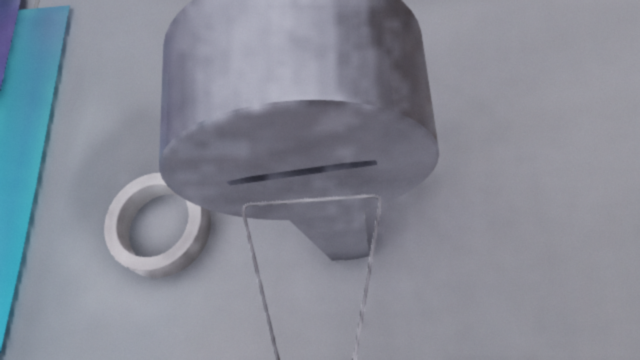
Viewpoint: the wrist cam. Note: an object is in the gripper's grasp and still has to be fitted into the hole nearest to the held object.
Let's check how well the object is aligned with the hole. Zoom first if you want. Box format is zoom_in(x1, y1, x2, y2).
zoom_in(130, 50, 420, 340)
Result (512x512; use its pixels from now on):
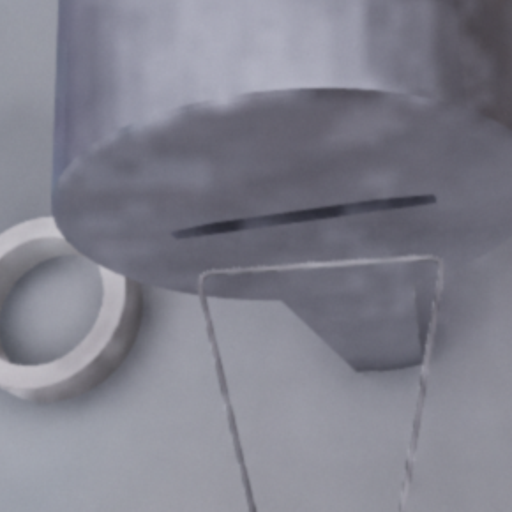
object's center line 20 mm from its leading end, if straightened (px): [327, 374]
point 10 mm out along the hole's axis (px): [304, 271]
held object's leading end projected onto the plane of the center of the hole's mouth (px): [318, 230]
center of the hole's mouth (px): [301, 216]

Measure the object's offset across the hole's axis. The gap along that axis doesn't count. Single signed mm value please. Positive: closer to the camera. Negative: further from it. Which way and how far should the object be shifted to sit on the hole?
6
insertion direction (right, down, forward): [-0.06, -0.91, 0.40]
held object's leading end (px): [320, 261]

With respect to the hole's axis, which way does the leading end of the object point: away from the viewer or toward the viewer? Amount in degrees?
away, 1°

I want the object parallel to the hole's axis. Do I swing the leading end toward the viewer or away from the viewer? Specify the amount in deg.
toward, 1°

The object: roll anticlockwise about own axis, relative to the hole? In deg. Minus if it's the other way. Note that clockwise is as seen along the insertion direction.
-8

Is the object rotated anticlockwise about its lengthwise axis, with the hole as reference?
no
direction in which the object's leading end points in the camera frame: [-0.05, -0.91, 0.41]

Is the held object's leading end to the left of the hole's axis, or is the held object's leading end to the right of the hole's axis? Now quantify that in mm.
right, 3 mm

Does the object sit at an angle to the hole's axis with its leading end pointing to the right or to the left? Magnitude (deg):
right, 1°
